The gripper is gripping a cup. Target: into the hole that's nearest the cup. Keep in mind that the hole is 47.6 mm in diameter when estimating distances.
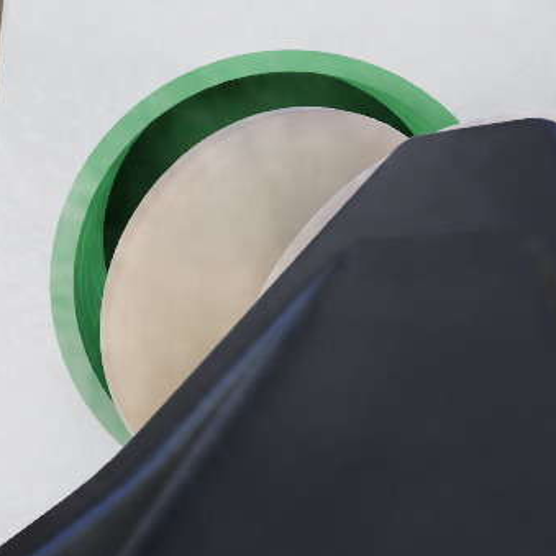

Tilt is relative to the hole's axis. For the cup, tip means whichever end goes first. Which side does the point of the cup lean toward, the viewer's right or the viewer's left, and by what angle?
The viewer's left, 23°
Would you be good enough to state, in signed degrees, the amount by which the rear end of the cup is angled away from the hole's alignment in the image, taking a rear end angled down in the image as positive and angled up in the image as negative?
+3°
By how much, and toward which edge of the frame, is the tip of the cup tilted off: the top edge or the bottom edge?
3° toward the top edge
